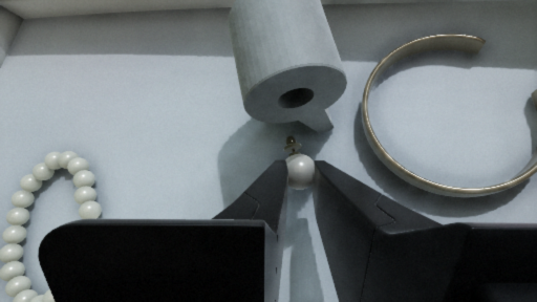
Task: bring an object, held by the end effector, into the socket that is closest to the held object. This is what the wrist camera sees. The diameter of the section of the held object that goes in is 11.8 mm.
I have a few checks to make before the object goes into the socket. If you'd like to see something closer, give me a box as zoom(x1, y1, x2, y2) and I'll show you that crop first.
zoom(210, 50, 370, 210)
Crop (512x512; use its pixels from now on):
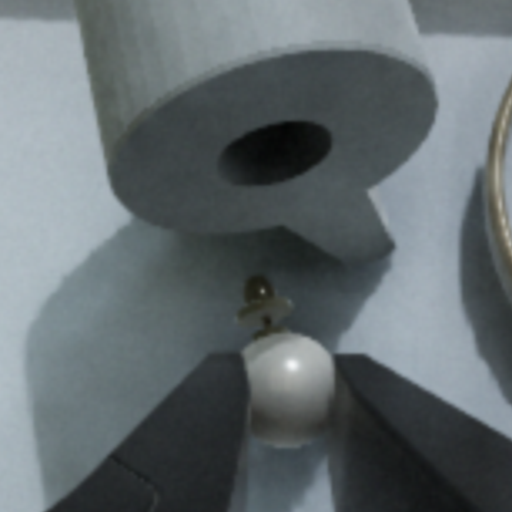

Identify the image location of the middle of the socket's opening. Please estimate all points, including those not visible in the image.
[274, 155]

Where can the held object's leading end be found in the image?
[254, 277]

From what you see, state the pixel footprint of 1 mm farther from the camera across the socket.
4.6

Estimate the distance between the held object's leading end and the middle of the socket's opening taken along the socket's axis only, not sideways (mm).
6.9 mm

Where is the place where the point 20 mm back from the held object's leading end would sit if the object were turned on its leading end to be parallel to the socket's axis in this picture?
[294, 439]

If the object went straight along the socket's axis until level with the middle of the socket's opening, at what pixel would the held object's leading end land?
[241, 226]

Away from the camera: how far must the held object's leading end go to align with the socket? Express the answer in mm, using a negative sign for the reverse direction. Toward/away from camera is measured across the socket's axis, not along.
-14.8

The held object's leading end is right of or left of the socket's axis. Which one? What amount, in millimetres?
left, 5.5 mm

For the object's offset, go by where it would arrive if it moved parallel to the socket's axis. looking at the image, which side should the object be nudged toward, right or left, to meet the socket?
right

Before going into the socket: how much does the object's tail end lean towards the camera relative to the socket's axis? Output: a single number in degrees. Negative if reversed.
-3

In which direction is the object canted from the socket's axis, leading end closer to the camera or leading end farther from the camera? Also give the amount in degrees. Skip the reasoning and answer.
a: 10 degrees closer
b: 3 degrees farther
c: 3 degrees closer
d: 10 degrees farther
c

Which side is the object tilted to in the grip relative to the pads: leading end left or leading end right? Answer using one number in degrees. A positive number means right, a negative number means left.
-14

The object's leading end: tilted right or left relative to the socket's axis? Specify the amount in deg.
left, 1 degree

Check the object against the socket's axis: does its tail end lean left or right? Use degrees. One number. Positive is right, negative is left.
1
